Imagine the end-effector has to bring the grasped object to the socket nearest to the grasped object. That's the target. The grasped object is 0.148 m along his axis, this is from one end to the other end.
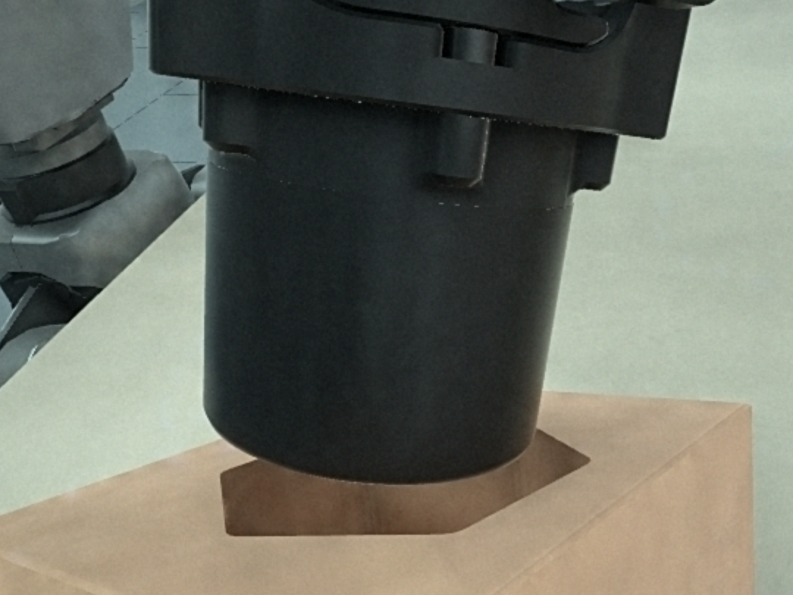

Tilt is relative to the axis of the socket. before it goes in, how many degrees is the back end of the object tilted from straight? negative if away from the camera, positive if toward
+7.8°

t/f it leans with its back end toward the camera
true

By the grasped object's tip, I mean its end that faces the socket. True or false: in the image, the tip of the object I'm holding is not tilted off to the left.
False

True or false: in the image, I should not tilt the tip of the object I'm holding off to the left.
True

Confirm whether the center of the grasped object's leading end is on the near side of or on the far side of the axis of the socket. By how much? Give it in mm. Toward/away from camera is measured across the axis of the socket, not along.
Near side, 2 mm

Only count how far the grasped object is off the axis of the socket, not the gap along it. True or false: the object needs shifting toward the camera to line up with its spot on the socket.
False

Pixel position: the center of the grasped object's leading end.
(372, 419)

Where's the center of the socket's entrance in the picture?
(396, 466)

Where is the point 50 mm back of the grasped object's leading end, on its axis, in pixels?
(405, 64)

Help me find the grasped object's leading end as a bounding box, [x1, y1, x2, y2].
[206, 367, 531, 491]

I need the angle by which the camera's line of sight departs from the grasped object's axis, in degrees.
68.6°

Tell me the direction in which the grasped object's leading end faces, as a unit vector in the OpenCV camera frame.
[-0.12, 0.93, 0.35]

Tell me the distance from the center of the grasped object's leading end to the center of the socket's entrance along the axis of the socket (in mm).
9 mm

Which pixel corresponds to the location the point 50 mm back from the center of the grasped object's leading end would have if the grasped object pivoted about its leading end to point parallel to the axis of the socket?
(324, 67)

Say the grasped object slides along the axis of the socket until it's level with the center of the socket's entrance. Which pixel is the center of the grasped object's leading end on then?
(380, 473)

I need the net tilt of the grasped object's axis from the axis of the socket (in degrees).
14.4°
